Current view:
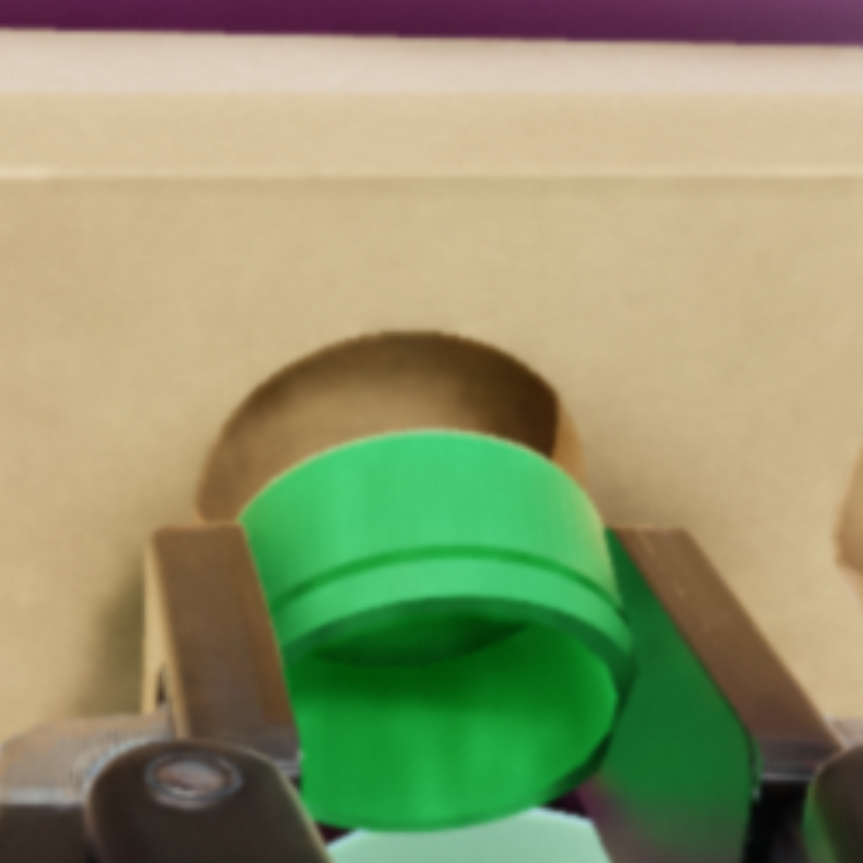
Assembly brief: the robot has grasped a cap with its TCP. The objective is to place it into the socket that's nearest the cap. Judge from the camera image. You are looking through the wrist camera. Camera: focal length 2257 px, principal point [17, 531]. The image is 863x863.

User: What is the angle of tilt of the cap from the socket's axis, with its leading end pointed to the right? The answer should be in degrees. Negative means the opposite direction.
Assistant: 6

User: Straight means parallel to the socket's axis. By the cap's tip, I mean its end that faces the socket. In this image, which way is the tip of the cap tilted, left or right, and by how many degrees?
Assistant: Right, 6 degrees

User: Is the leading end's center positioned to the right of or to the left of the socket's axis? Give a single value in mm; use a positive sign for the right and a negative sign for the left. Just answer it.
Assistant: 0.2

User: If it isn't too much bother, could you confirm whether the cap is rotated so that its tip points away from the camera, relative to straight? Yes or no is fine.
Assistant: No

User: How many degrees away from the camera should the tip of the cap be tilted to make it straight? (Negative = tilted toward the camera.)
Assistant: 16°

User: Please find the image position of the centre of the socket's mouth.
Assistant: [389, 504]

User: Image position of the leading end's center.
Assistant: [404, 546]

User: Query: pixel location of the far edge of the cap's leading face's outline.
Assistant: [442, 651]

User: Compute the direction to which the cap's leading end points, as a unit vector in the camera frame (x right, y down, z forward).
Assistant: [-0.01, -0.77, 0.64]

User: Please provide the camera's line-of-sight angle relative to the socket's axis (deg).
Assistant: 34°

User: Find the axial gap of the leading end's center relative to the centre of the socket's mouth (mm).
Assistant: 5.9 mm

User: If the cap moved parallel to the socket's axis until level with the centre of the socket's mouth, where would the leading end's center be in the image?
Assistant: [392, 504]
